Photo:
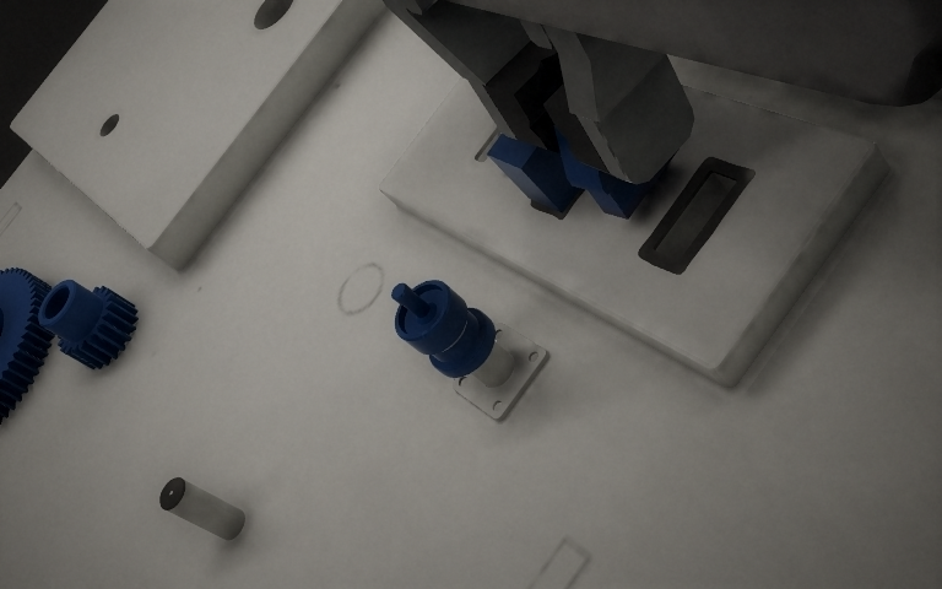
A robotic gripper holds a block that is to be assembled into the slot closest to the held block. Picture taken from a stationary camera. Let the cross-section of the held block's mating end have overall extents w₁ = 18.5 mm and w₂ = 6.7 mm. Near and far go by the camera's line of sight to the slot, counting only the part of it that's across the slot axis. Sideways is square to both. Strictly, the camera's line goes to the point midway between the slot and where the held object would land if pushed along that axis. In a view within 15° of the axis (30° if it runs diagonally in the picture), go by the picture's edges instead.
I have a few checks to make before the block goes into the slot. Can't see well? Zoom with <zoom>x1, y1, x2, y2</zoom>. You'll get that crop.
<zoom>520, 60, 790, 330</zoom>
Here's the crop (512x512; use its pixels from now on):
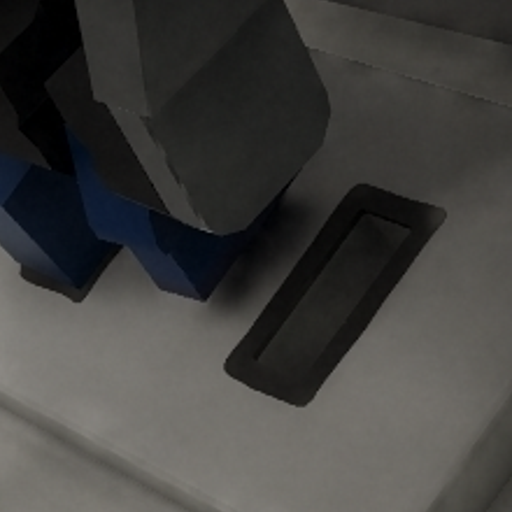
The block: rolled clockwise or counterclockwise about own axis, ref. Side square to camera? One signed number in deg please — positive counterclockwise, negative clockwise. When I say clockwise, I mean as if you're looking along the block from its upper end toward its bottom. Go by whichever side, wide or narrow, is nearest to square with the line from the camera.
+30
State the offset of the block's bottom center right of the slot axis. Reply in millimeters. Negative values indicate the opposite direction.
-3.4
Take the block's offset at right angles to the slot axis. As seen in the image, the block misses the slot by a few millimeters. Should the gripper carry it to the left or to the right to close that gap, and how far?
To the right, 3.4 mm
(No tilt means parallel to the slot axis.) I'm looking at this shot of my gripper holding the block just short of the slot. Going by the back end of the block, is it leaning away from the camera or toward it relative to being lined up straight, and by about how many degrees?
Away from the camera, 2°
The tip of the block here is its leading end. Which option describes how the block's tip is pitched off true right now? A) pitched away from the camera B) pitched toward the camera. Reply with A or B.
B
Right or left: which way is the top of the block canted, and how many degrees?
Right, 5 degrees
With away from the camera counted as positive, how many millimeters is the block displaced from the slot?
13.1 mm
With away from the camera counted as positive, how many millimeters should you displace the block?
-13.1 mm
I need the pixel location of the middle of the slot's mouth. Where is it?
x=331, y=293
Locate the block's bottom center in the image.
x=231, y=227
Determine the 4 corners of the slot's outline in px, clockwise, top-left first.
x=360, y=206, x=414, y=226, x=301, y=383, x=249, y=359
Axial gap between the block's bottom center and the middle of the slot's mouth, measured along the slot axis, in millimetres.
3.6 mm
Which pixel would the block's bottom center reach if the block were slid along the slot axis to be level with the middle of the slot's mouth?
x=247, y=246
